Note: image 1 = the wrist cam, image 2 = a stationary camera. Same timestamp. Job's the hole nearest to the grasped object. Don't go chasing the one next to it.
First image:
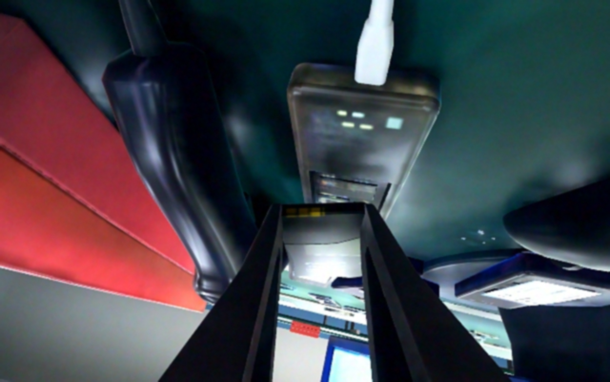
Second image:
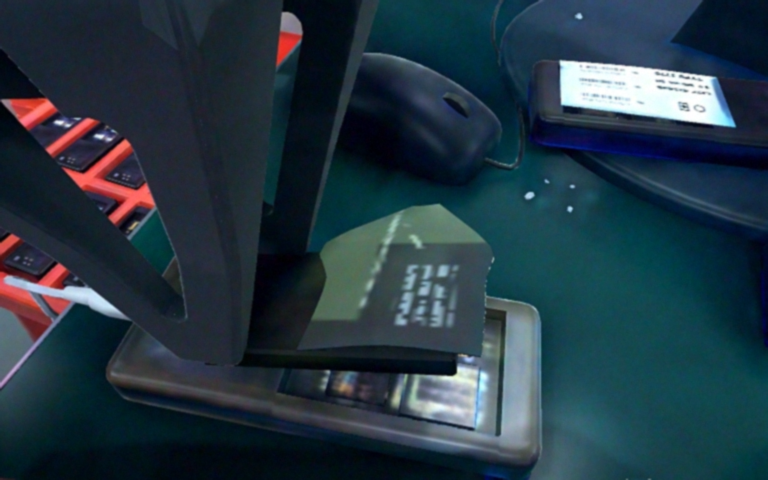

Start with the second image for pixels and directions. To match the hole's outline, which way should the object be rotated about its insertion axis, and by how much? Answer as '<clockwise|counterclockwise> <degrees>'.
clockwise 2
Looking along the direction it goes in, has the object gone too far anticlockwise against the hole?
Yes
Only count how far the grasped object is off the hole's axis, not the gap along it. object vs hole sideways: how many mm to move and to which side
13.5 mm, right
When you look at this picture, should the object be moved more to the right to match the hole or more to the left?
right
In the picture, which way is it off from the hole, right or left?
left
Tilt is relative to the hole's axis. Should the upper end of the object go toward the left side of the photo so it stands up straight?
No
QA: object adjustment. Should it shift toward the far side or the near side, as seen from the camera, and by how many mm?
Far side, 4.5 mm
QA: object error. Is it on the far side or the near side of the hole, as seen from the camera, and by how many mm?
Near side, 4.5 mm
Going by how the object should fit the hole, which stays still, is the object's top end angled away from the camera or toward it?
The top end is angled 14 degrees away from the camera.
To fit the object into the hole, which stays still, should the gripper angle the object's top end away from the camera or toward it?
Angle the top end 14 degrees toward the camera.
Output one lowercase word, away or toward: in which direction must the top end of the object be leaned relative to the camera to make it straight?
toward
